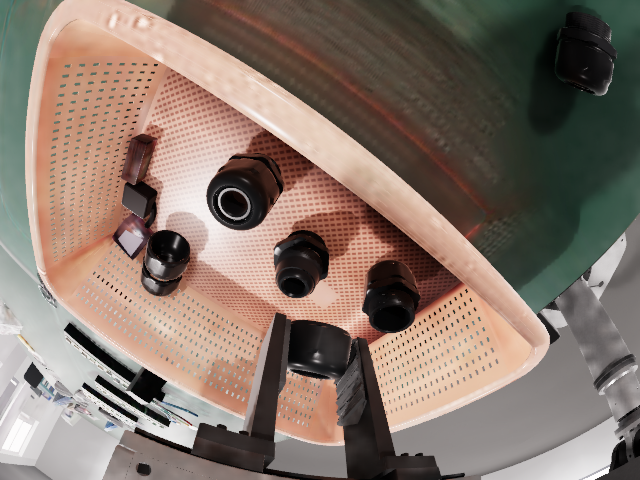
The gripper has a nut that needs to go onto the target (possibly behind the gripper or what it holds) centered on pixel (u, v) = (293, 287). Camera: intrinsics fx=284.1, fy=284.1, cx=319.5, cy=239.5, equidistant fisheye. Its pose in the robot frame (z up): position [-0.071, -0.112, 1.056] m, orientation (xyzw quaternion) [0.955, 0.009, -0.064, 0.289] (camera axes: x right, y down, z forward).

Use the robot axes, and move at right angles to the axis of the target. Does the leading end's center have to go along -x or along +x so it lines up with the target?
-x
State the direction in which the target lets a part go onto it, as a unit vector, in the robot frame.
[0.00, 0.00, -1.00]
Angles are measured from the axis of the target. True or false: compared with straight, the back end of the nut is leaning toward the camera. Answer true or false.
false
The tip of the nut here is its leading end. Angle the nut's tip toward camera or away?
away
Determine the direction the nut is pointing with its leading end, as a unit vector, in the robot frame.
[0.09, 0.36, -0.93]
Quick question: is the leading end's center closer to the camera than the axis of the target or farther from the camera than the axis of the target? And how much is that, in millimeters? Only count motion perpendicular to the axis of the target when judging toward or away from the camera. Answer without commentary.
farther, 3.2 mm
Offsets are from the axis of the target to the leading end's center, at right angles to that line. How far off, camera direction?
3.2 mm too far from the camera.
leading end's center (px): [319, 331]
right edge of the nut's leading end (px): [351, 338]
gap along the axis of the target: 28.1 mm
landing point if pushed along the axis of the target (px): [325, 298]
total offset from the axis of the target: 21.7 mm
